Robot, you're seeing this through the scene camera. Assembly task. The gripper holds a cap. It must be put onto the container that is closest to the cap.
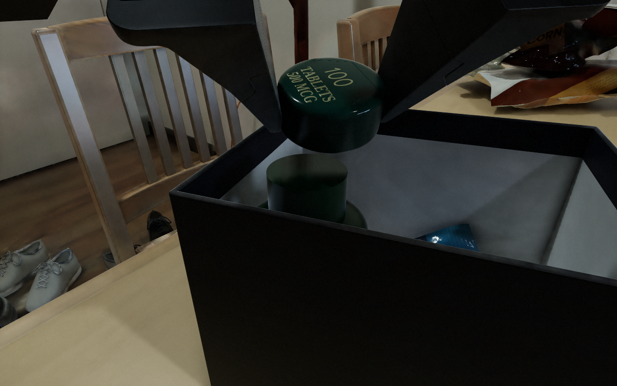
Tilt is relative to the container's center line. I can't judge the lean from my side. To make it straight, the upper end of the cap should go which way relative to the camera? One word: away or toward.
away
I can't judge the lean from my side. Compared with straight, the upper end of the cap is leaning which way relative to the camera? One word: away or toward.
toward
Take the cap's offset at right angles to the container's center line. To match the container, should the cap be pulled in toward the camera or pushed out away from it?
Pulled in
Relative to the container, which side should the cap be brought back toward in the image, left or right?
Left
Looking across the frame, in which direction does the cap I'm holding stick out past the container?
To the right.
